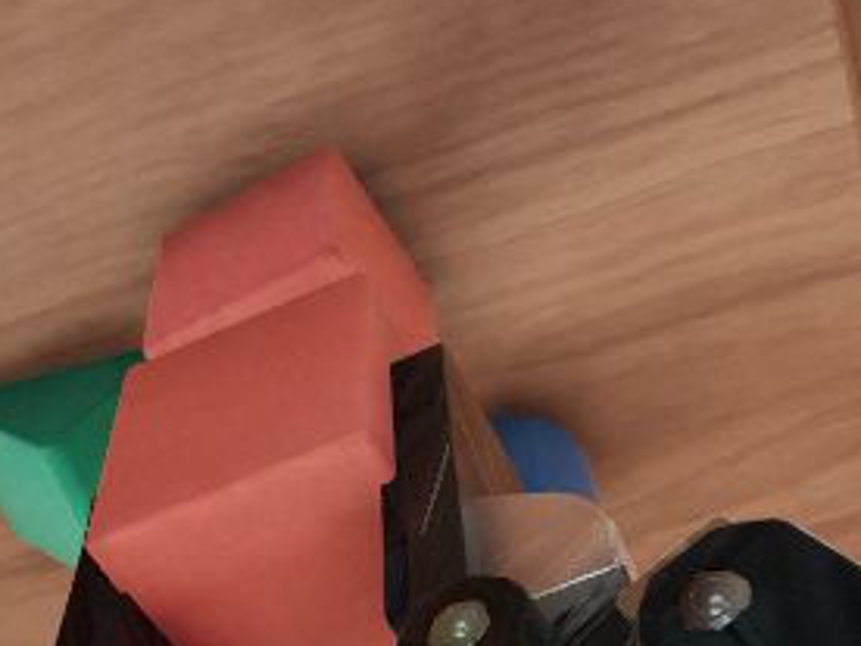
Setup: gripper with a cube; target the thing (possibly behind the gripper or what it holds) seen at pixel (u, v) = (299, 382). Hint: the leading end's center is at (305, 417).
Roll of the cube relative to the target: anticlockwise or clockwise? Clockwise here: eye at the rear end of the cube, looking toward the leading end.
clockwise

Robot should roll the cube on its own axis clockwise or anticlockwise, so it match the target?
anticlockwise

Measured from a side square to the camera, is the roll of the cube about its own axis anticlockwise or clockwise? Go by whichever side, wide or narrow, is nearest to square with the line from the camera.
anticlockwise

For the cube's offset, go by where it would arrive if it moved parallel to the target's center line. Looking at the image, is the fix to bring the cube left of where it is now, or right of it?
The fix is to bring it left.

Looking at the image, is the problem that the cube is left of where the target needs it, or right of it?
It's right of it.

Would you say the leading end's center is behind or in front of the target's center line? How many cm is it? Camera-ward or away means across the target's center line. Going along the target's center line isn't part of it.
in front, 1.19 cm

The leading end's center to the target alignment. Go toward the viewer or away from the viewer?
away
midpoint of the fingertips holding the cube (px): (312, 479)
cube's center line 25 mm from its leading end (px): (302, 570)
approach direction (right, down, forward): [-0.10, -0.55, 0.83]
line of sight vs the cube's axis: 36 degrees
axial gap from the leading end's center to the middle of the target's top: 2.36 cm
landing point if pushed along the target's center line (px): (304, 305)
